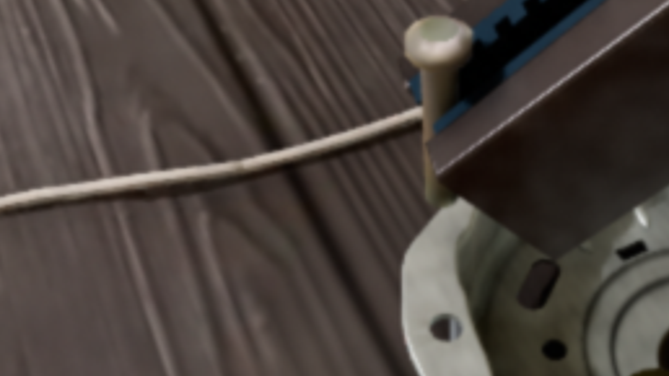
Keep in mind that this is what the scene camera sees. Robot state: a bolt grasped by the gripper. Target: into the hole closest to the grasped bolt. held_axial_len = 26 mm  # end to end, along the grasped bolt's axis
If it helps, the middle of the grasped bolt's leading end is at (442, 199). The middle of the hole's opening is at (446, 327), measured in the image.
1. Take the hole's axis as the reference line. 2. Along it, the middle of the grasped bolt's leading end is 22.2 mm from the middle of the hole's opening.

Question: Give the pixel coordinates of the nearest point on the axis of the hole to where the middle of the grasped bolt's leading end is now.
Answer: (454, 216)
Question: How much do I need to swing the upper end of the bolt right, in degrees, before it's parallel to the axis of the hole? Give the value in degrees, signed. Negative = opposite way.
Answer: 3.2
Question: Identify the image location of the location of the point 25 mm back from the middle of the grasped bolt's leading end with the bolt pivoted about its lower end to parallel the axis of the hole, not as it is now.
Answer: (452, 35)
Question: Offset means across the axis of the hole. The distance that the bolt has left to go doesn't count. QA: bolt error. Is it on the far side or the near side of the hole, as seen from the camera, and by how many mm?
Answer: Far side, 3 mm
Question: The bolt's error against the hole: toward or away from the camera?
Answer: Away
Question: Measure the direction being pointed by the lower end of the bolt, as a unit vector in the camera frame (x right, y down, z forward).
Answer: [0.02, 0.68, 0.73]
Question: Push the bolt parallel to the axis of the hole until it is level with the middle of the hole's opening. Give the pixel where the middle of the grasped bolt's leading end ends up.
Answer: (436, 310)
